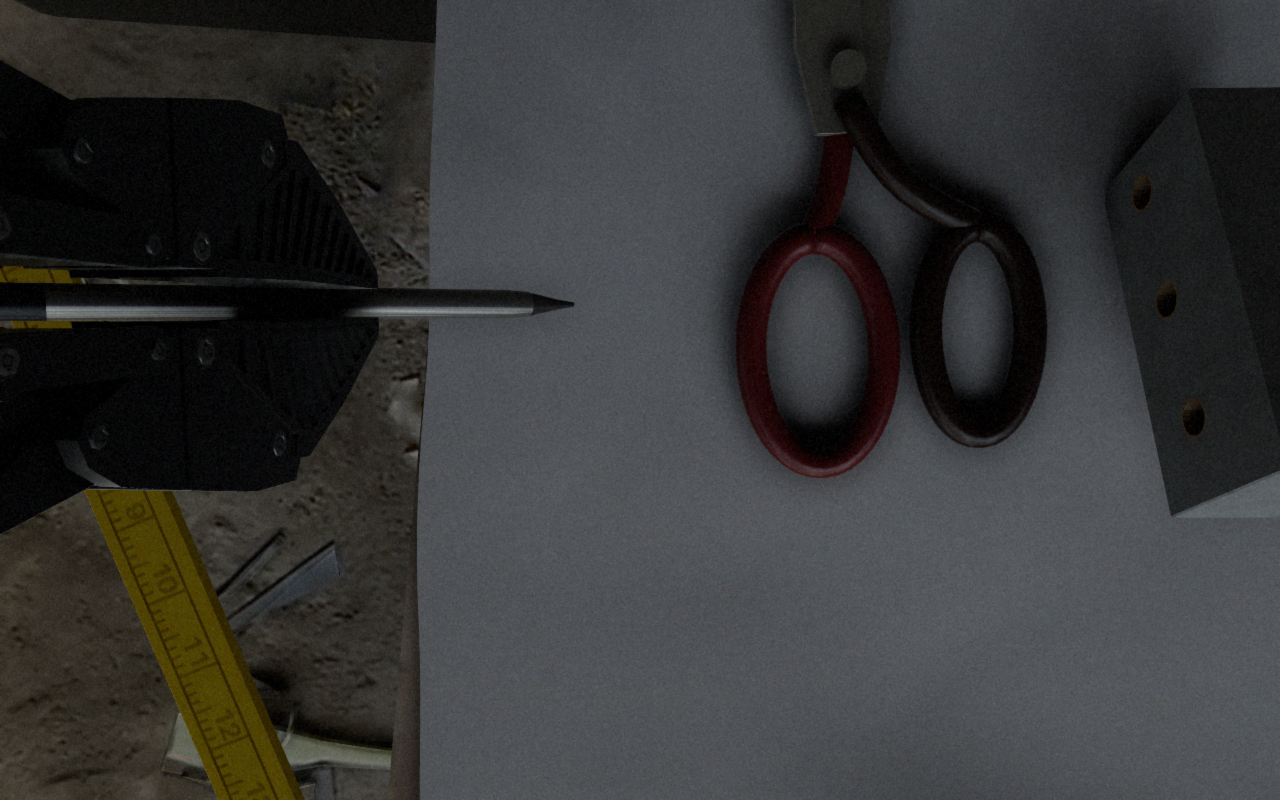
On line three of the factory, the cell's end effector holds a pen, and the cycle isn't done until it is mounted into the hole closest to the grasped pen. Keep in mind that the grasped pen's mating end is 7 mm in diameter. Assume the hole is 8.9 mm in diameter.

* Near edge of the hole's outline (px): [1176, 300]

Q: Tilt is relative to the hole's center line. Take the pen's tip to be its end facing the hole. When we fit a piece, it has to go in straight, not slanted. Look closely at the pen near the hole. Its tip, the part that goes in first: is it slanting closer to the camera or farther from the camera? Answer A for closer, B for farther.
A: B

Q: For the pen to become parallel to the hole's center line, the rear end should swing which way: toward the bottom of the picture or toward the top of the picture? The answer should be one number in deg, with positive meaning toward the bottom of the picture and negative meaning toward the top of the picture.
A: 1

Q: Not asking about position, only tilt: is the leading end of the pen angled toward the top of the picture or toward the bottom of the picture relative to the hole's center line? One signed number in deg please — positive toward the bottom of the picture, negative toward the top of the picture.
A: 1
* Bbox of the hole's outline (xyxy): [1156, 283, 1176, 317]
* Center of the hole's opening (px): [1166, 300]
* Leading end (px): [574, 304]

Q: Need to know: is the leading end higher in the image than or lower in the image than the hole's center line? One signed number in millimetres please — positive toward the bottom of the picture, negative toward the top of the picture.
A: 0.2
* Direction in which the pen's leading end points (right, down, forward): [0.83, -0.06, 0.56]
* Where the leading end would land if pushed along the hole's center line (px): [1159, 300]

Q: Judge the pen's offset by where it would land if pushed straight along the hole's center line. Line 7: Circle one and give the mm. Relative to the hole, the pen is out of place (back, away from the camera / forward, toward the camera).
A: Back, away from the camera, 3.4 mm
